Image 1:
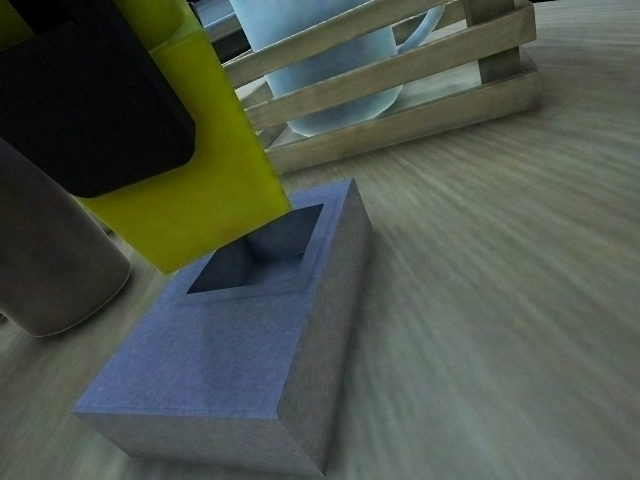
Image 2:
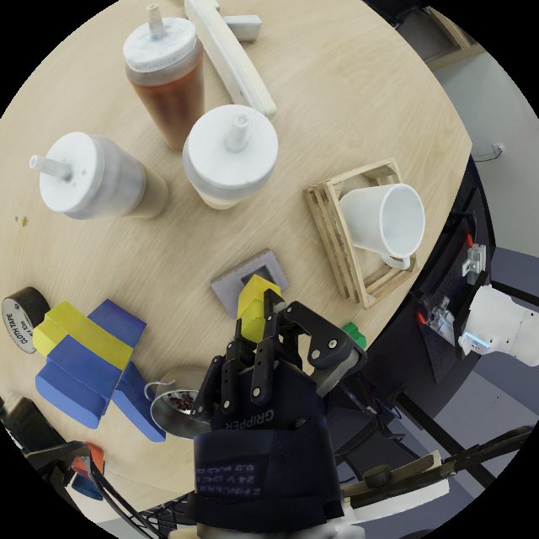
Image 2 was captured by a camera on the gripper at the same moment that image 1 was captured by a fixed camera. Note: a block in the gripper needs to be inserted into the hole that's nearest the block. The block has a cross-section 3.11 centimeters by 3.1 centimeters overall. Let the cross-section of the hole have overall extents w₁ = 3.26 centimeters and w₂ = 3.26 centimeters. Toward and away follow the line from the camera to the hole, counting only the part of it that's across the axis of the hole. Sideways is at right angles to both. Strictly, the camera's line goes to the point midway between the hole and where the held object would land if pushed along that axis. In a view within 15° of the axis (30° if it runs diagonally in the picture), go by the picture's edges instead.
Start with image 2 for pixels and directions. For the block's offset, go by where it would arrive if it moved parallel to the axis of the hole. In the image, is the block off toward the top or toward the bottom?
Bottom

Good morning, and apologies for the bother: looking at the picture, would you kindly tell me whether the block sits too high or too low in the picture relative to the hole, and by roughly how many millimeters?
Too low, by 2.1 mm

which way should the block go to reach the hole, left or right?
right

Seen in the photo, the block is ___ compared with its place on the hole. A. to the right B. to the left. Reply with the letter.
B

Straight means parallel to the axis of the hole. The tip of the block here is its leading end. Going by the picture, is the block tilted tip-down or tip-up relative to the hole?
tip-up

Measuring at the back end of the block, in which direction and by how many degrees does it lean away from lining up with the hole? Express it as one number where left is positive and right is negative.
+11°

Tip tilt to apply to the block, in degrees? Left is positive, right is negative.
+11°

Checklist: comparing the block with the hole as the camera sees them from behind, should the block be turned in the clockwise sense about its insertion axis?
Yes

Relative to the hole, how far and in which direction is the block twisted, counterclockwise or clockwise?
It's twisted 31° counterclockwise.
